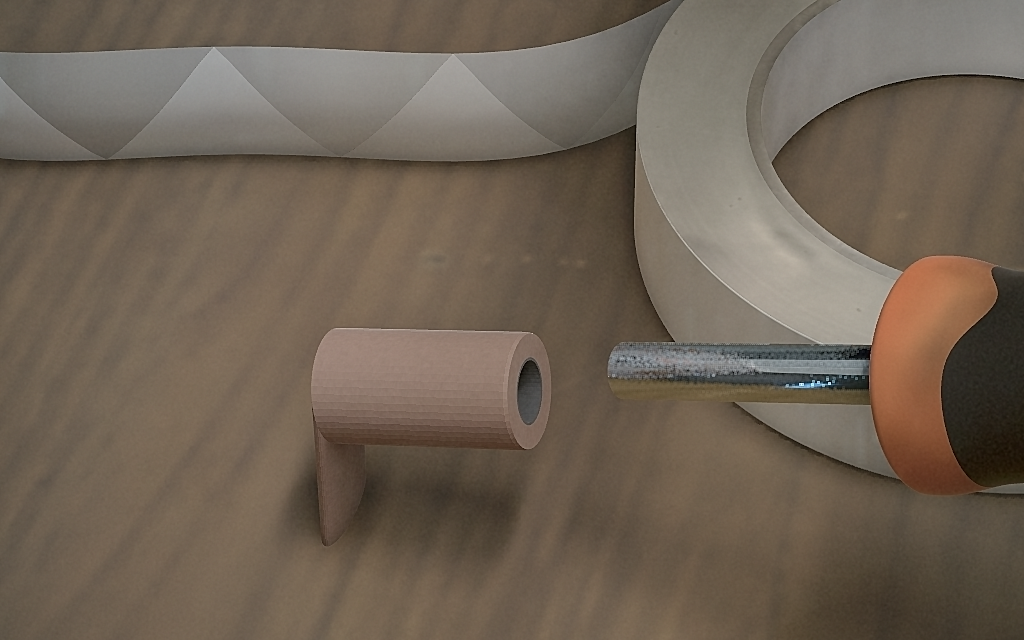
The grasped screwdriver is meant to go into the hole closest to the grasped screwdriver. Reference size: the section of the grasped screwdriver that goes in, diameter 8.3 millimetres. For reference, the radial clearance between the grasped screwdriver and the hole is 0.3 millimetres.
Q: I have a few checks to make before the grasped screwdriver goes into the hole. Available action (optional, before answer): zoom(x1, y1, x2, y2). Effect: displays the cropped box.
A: zoom(410, 210, 840, 640)
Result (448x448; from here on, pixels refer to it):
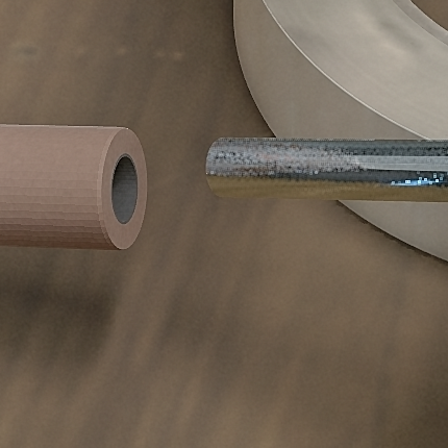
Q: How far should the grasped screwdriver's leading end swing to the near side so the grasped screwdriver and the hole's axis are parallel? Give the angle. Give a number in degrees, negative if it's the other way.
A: 13
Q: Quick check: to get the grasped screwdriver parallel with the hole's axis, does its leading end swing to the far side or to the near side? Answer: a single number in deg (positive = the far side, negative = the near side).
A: -13
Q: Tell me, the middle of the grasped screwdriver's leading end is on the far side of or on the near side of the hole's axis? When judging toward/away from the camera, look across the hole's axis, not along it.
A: far side
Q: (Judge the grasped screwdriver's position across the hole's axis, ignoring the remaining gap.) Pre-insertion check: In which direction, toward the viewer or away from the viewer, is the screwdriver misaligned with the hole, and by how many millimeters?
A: Away from the viewer, 6 mm
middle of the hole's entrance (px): x=124, y=188
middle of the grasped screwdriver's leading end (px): x=221, y=167
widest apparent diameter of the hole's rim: 65 px
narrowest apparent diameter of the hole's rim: 24 px
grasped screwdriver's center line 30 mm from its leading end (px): x=407, y=170
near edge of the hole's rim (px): x=112, y=188
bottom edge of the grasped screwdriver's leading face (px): x=220, y=197
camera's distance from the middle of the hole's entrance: 50.3 cm
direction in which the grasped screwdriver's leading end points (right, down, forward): [-0.81, 0.00, 0.58]
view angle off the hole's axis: 68 degrees
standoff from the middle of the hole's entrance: 12 mm
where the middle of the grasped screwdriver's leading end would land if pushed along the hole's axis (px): x=140, y=165
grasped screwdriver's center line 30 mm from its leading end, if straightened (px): x=428, y=172
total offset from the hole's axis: 7 mm
